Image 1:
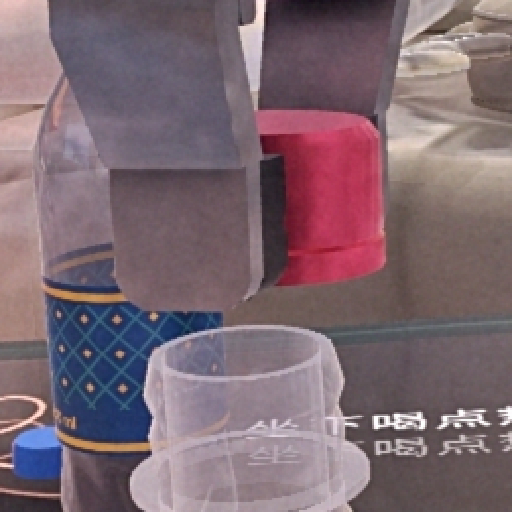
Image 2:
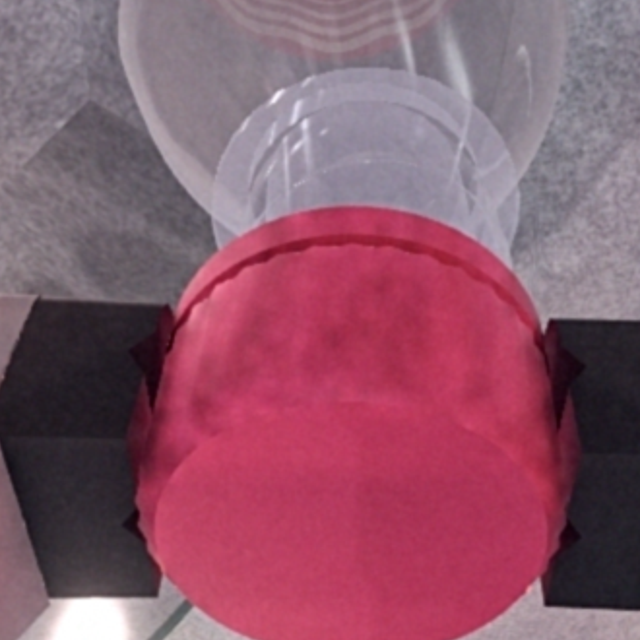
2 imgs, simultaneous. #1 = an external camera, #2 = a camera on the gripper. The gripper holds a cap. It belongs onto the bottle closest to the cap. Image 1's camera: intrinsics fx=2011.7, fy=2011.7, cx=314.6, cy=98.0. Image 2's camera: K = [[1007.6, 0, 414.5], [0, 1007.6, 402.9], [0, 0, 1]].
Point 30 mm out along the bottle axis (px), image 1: [225, 135]
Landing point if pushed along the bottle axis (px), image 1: [276, 347]
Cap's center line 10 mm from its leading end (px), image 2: [355, 452]
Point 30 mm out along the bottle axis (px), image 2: [407, 571]
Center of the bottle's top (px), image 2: [378, 318]
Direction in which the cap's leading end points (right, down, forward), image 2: [-0.02, -0.67, 0.74]

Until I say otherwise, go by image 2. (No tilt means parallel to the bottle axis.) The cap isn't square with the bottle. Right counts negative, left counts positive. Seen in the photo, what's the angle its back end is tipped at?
4.4°

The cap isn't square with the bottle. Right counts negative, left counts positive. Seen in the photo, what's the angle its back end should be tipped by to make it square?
-4.4°
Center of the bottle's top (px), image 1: [241, 351]
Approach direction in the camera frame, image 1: [0.06, 0.98, 0.18]
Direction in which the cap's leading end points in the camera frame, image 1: [0.02, 0.99, 0.11]
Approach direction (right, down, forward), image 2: [-0.10, -0.68, 0.72]
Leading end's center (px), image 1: [270, 263]
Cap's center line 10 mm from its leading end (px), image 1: [269, 190]
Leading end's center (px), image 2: [359, 367]

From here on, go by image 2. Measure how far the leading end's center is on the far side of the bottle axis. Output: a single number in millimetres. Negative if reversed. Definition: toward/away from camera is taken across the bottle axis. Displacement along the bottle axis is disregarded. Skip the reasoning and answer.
-4.4

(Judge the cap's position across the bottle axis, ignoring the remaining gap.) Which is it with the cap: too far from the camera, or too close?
Too close to the camera, 4.4 mm.
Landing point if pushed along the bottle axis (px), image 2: [351, 283]
